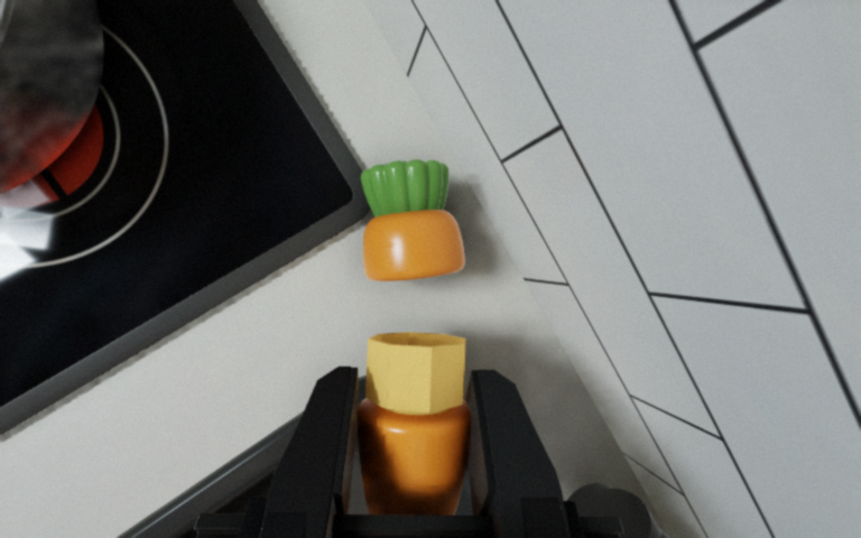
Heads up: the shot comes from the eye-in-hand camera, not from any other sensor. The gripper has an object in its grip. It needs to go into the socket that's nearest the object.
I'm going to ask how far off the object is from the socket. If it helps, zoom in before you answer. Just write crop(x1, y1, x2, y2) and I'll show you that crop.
crop(250, 148, 640, 538)
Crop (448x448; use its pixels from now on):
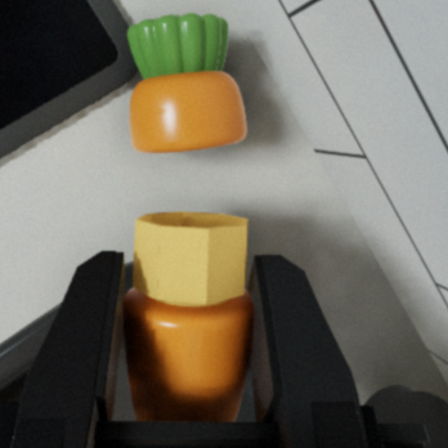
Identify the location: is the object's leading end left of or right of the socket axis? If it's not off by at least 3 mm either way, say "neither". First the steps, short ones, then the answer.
Leading end at (193, 218), socket at (190, 145)
Gap along the axis ≈ 18.0 mm
Pushed straight in, it lands at (185, 153)
Its miss has a component of 5.4 px left
Scale that way ≈ 3.4 px/mm
Offset = 5.4 / 3.4 = 1.6 mm
Final answer: neither
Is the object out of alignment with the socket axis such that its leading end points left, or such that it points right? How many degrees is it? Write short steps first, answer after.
Leading end at (193, 218)
50 mm back along its center line: (186, 405)
If it were straight, that would be at (213, 393)
The difference has a component of 27.7 px left
At about 3.65 px/mm, that's 27.7 / 3.65 = 7.6 mm
Its rear end leans asin(7.6 / 50) = 9° that way, so its leading end points right
Final answer: right, 9°
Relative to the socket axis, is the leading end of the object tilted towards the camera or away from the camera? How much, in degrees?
away, 5°
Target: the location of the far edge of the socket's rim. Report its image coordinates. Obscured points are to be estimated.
(189, 142)
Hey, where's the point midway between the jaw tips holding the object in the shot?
(190, 289)
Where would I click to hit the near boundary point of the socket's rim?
(191, 150)
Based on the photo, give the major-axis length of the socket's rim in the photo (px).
97 px
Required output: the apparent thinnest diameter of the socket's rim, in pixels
8 px
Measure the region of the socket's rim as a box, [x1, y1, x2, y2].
[142, 139, 238, 153]
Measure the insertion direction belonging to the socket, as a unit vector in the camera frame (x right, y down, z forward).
[-0.11, -0.99, -0.07]
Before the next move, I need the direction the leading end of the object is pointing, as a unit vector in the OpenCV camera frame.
[0.04, -1.00, 0.03]
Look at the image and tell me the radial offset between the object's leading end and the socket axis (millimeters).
22.8 mm
